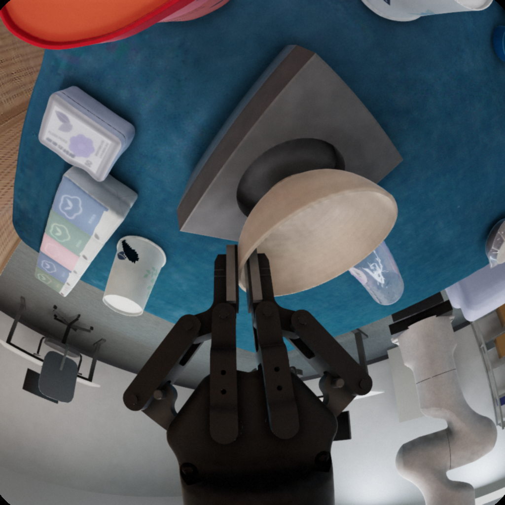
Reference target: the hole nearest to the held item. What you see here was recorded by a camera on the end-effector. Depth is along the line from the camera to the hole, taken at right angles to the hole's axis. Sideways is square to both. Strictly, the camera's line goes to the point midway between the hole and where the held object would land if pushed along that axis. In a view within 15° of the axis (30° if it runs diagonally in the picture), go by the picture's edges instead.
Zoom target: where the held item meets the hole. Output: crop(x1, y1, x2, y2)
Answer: crop(180, 100, 400, 320)
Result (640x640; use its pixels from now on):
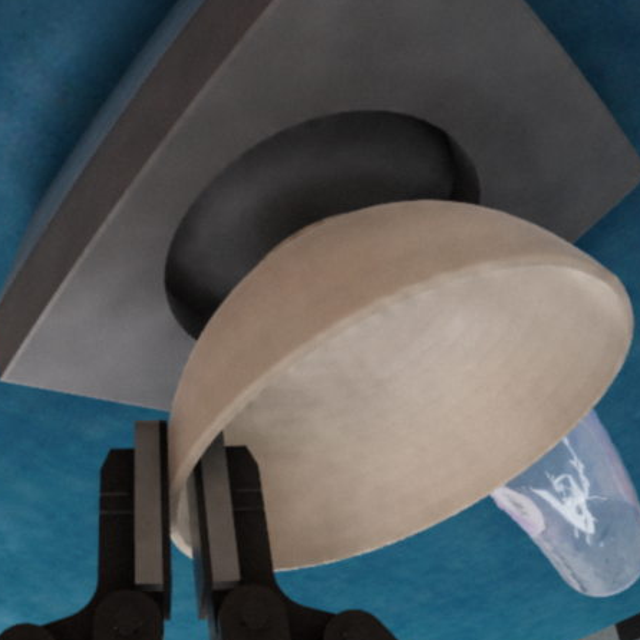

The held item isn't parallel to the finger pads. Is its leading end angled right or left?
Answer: left

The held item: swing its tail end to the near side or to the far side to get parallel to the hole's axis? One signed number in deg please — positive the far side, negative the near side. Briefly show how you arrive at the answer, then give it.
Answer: Leading end at [335, 289]
50 mm back along its center line: [420, 439]
If it were straight, that would be at [417, 441]
The difference has a component of 0.3 px to the near side
At about 1.69 px/mm, that's 0.3 / 1.69 = 0.2 mm
Its tail end leans asin(0.2 / 50) = 0° that way
So: 0

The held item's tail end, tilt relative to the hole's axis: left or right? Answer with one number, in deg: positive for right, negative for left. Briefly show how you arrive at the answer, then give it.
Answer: Leading end at [335, 289]
50 mm back along its center line: [420, 439]
If it were straight, that would be at [417, 441]
The difference has a component of 3.4 px right
At about 4.25 px/mm, that's 3.4 / 4.25 = 0.8 mm
Its tail end leans asin(0.8 / 50) = 1° that way, so its leading end points left
So: 1

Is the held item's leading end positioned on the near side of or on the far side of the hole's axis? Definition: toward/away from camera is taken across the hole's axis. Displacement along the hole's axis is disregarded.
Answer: far side

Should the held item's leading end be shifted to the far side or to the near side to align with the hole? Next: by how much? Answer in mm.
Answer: near side, 13.6 mm

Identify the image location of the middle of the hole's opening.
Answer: [332, 250]

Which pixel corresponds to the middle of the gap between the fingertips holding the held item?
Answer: [178, 470]

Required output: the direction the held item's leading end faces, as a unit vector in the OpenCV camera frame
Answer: [-0.30, -0.81, 0.50]

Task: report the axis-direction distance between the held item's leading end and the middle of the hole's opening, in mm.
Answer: 1.0 mm

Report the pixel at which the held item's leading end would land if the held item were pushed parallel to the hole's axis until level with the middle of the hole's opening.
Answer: [334, 286]
